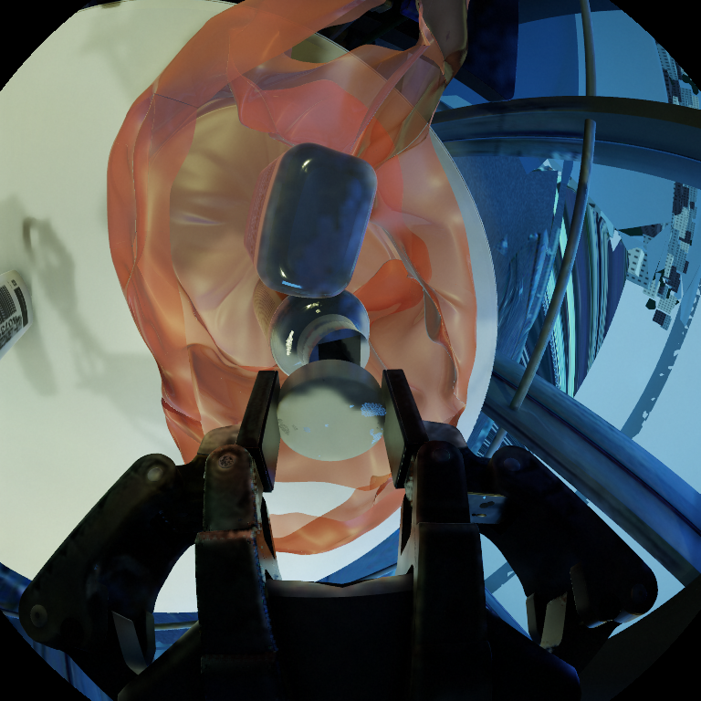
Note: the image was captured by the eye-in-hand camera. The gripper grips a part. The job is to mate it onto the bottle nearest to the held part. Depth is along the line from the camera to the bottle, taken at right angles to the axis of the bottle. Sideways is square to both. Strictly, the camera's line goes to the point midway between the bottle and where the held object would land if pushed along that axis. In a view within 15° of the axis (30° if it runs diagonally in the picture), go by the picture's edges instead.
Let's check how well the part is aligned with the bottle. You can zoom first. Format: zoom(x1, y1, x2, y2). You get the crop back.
zoom(160, 280, 380, 500)
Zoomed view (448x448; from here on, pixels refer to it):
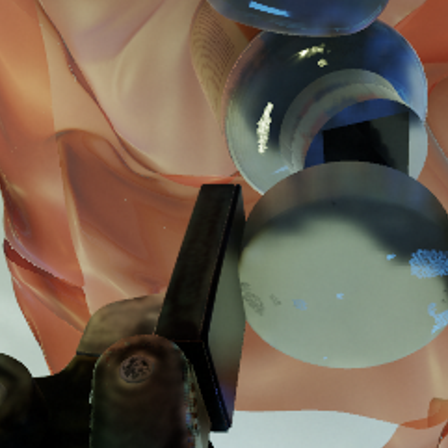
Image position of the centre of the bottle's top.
[368, 160]
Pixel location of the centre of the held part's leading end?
[348, 254]
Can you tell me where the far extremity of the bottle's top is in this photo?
[395, 202]
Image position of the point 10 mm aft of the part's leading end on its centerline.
[349, 290]
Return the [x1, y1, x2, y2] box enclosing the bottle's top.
[302, 98, 428, 216]
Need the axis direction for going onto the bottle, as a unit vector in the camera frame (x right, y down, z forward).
[-0.43, -0.46, 0.78]
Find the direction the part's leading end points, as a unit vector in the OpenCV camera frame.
[-0.08, -0.47, 0.88]
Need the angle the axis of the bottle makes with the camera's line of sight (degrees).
39
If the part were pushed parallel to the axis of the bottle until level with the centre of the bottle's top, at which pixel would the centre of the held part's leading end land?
[299, 176]
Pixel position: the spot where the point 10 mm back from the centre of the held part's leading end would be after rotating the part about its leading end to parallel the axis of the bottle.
[370, 288]
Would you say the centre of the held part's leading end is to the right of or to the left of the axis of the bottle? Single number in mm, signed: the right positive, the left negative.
-14
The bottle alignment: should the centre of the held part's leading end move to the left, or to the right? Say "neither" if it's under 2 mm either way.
right
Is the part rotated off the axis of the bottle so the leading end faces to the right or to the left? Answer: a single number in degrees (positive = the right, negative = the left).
+17
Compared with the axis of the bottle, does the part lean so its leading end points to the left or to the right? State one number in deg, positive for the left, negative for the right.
-17
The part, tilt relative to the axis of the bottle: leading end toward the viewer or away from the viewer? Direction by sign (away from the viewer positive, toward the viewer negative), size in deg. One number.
+12
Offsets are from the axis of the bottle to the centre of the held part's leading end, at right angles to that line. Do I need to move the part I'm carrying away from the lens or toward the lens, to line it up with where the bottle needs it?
I need to move it away from the lens.
